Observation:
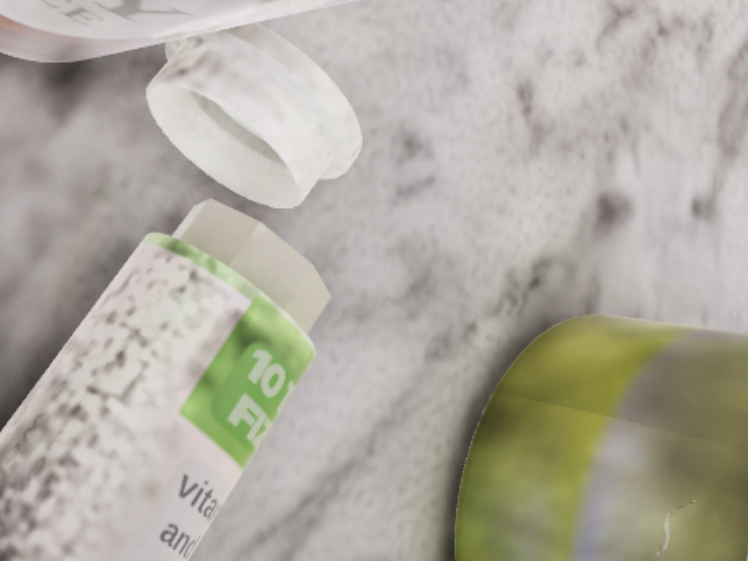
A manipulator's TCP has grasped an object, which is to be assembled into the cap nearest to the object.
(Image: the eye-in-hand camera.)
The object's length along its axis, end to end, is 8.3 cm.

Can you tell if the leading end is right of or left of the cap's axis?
Right
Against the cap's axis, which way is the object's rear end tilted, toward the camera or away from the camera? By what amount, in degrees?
Away, 1°
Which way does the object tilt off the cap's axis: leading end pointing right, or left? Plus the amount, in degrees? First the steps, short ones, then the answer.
Leading end at x=261, y=249
30 mm back along its center line: x=136, y=430
If it were straight, that would be at x=133, y=428
The difference has a component of 3.6 px right
At about 7.61 px/mm, that's 3.6 / 7.61 = 0.5 mm
Its rear end leans asin(0.5 / 30) = 1° that way, so its leading end points left
Final answer: Left, 1°
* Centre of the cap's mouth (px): x=222, y=147
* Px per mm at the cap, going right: 6.7
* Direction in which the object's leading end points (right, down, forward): [0.56, -0.73, 0.39]
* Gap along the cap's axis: 8.5 mm
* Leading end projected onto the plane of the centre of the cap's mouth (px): x=293, y=204
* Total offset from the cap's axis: 13.6 mm
